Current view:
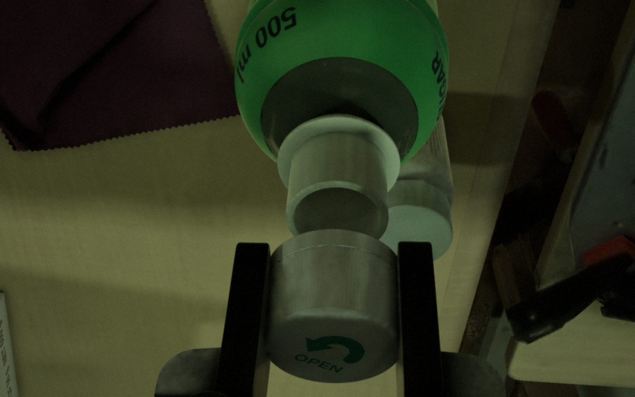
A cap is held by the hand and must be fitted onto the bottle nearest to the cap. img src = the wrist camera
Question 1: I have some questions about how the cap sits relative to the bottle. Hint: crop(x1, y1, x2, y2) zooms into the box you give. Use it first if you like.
crop(170, 127, 440, 397)
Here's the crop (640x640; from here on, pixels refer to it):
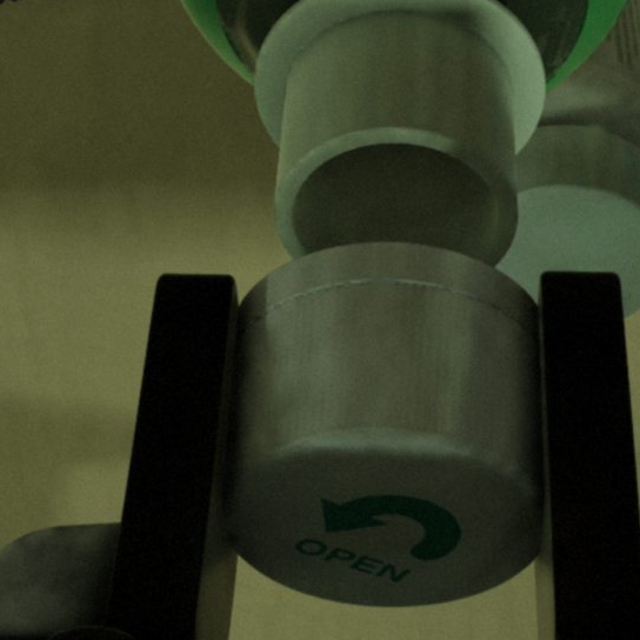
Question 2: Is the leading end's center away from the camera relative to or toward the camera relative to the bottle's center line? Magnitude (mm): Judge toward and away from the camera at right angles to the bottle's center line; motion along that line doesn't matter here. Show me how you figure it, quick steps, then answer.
Leading end at (389, 342), bottle at (395, 220)
Gap along the axis ≈ 15.0 mm
Pushed straight on, it lands at (393, 232)
Its miss has a component of 11.7 px away from the camera
Scale that way ≈ 6.85 px/mm
Offset = 11.7 / 6.85 = 1.7 mm
Answer: 1.7 mm away
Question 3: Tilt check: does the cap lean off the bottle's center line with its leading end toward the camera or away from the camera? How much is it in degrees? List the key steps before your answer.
Leading end at (389, 342)
20 mm back along its center line: (384, 523)
If it were straight, that would be at (384, 514)
The difference has a component of 9.7 px away from the camera
At about 6.63 px/mm, that's 9.7 / 6.63 = 1.5 mm
Its tail end leans asin(1.5 / 20) = 4° that way, so its leading end points toward the camera
Answer: 4 degrees toward
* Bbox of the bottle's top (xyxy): [272, 128, 519, 303]
